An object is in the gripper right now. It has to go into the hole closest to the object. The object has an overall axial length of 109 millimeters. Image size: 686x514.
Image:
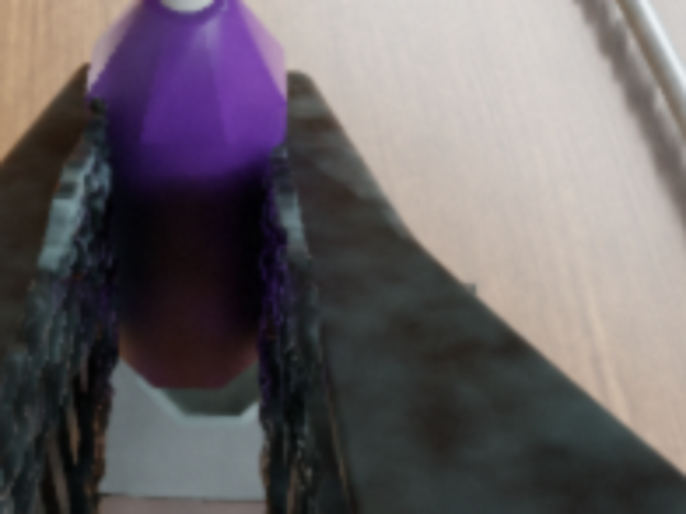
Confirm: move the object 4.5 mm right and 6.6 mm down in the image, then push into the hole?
No. That move goes the wrong way. Tilt the object's top 3 degrees right and 15 degrees down in the image, pivoting on its bottom. Shift the object 4.5 mm right and 6.6 mm up in the image. Then push it straight in.
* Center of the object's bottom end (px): (189, 336)
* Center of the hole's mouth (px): (213, 357)
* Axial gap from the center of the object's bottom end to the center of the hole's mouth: 31.5 mm
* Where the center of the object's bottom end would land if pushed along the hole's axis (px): (177, 403)
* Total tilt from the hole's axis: 16 degrees
